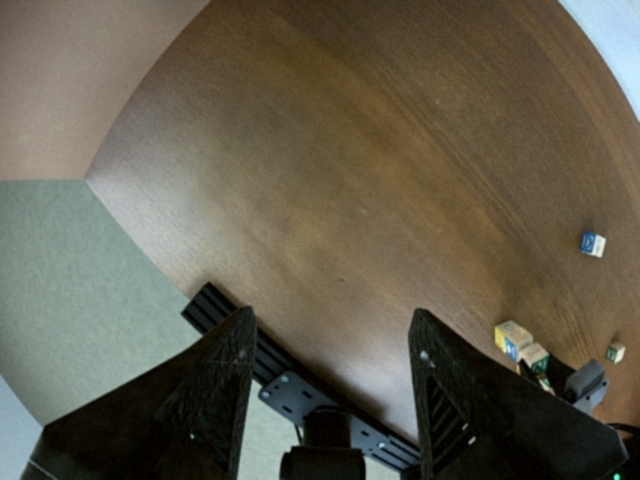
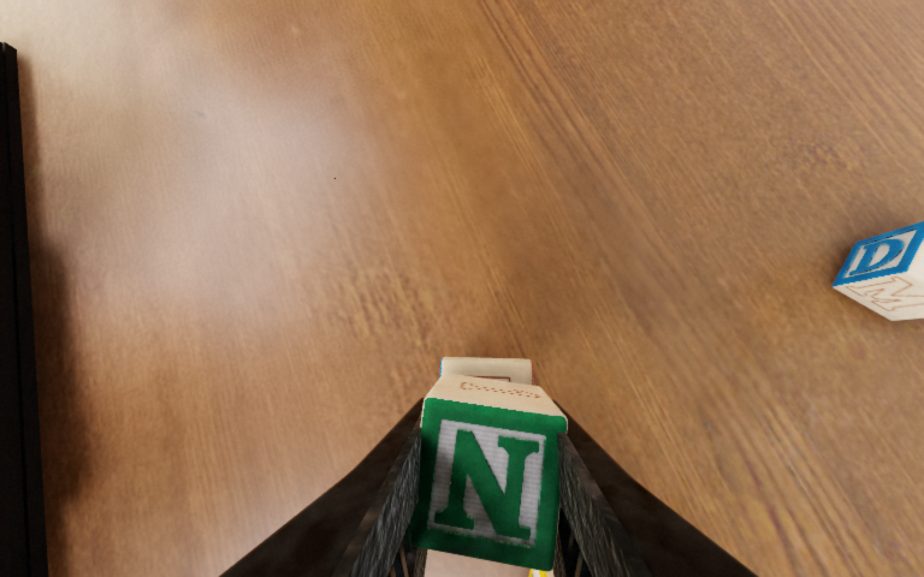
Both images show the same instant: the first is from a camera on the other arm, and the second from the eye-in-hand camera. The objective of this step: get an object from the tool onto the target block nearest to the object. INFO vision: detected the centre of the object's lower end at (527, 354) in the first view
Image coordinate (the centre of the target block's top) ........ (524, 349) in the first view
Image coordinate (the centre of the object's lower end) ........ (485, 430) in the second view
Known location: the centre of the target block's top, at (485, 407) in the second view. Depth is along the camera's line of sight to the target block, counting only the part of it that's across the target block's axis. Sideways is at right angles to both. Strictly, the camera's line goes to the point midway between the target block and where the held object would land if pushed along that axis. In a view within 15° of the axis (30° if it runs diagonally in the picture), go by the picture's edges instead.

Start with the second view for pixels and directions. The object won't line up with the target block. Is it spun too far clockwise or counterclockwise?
It's spun 6° too far clockwise.
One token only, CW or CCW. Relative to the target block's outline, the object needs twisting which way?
CCW
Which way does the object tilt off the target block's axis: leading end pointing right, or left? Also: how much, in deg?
0°
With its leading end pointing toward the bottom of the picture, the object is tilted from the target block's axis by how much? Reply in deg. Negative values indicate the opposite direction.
-7
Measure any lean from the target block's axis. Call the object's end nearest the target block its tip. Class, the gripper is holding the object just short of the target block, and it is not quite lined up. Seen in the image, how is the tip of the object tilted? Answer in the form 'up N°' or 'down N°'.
up 7°
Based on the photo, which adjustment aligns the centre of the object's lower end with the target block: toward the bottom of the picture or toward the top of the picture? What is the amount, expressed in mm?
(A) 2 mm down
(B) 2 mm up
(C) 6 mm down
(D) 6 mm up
D
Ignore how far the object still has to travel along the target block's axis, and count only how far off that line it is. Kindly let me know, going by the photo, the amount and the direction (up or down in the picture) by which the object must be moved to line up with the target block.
Up, 6 mm
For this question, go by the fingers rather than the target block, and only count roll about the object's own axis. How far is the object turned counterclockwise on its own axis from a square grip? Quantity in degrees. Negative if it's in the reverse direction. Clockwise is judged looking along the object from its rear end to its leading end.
-7
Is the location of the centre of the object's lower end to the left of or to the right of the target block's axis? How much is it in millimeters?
0 mm
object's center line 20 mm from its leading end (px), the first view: (535, 363)
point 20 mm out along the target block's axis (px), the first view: (533, 356)
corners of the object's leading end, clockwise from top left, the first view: (518, 350), (536, 341), (534, 358), (516, 367)
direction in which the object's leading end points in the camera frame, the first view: [-0.01, -0.27, 0.96]
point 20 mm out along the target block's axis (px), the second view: (486, 419)
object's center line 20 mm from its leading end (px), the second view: (486, 460)
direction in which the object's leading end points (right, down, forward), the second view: [0.07, 0.10, 0.99]
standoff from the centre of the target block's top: 5 mm
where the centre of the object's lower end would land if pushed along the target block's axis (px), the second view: (485, 427)
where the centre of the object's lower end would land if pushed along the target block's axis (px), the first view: (525, 352)
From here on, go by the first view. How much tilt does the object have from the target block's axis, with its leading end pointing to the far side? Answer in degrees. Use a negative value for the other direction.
-6
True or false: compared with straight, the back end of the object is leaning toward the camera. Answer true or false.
false
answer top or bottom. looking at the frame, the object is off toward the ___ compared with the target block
bottom
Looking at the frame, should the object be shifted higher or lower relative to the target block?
Higher
